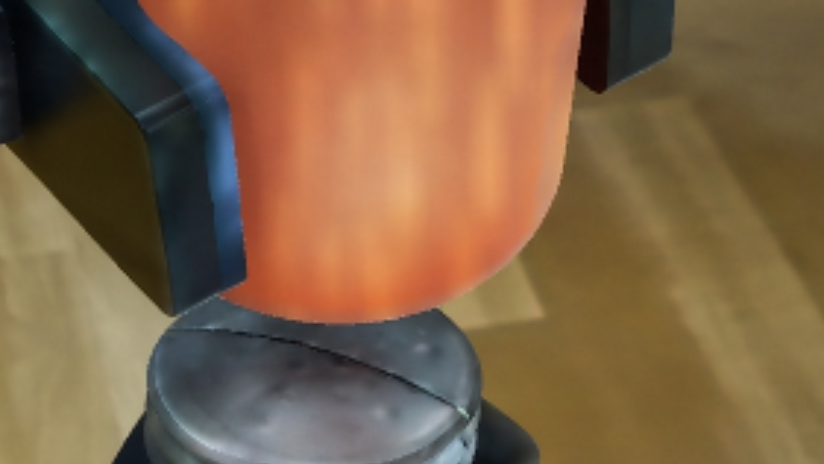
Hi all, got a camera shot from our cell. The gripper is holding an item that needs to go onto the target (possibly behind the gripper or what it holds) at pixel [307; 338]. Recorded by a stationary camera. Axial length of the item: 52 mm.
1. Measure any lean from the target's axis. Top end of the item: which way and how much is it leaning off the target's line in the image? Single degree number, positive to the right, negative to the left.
6°
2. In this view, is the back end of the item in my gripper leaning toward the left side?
No
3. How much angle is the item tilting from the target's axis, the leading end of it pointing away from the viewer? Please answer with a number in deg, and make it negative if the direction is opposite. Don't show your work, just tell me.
+23
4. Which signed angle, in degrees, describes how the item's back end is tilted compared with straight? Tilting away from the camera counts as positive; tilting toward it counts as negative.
-23°
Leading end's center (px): (325, 124)
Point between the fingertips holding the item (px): (434, 107)
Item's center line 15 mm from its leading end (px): (344, 17)
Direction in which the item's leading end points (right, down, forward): [-0.01, 0.45, 0.89]
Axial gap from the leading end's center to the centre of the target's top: 23.4 mm
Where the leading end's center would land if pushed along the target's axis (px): (324, 345)
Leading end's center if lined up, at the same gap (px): (307, 118)
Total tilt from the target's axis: 24°
